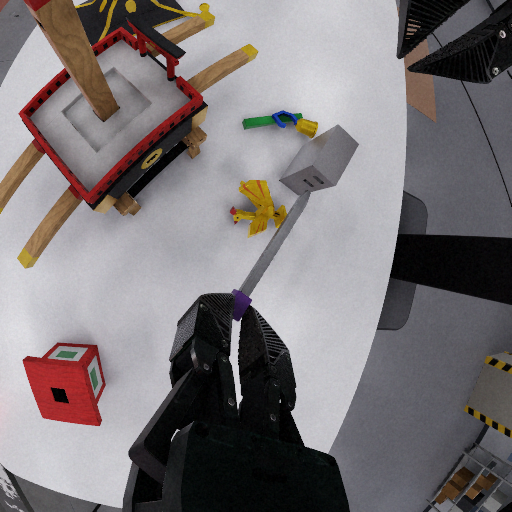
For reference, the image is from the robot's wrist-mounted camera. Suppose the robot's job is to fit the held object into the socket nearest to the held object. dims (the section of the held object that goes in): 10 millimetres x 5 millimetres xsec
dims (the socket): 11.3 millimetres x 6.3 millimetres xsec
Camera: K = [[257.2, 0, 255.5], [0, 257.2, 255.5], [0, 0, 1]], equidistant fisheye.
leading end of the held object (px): (308, 191)
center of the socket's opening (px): (308, 183)
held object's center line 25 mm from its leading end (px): (296, 210)
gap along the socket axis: 8.2 mm
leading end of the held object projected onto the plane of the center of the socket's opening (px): (312, 184)
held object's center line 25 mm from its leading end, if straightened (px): (295, 212)
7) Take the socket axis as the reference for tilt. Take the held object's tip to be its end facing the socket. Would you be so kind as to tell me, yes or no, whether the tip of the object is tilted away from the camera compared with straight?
Yes
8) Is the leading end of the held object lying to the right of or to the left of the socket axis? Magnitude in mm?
4.1 mm right
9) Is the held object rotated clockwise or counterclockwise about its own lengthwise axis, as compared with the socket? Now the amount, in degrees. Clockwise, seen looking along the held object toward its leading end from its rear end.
Can't tell exactly from this view: somewhere between 39° clockwise and 6° counterclockwise. I'd look again from closer, or from another side.
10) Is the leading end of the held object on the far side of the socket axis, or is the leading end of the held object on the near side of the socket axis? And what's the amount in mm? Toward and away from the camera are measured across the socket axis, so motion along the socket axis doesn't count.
Unclear from this view: somewhere between 6.0 mm to the near side and 5.0 mm to the far side. I'd look again from closer, or from another side.
